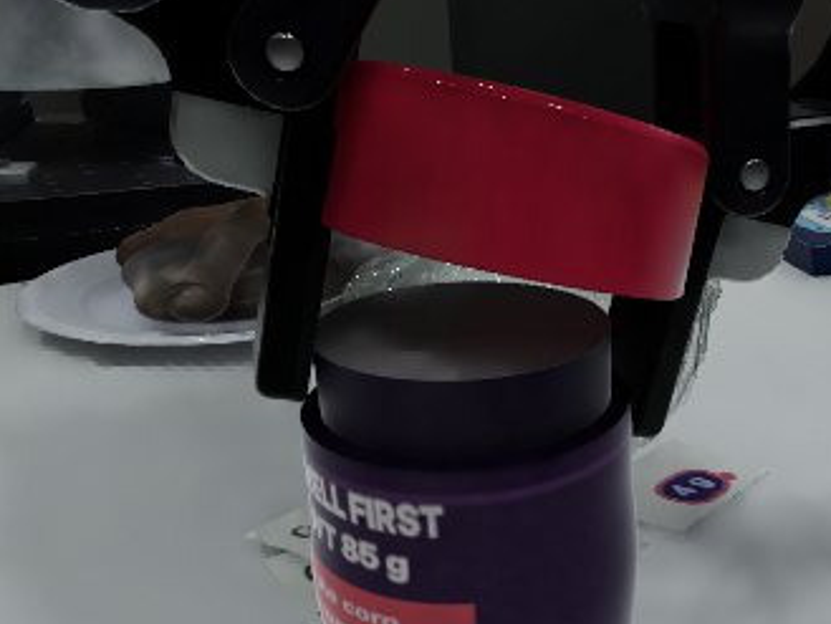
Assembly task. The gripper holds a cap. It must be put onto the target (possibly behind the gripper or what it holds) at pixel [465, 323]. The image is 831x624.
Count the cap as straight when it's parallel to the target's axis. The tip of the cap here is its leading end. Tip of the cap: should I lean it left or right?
Right.
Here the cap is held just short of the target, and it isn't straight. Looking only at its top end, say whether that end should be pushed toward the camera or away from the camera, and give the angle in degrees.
Toward the camera, 10°
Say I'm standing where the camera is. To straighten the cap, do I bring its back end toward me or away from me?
Toward
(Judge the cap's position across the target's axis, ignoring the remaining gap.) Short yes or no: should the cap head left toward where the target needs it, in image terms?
Yes
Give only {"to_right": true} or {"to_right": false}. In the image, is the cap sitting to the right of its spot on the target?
{"to_right": true}
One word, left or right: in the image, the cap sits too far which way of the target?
right
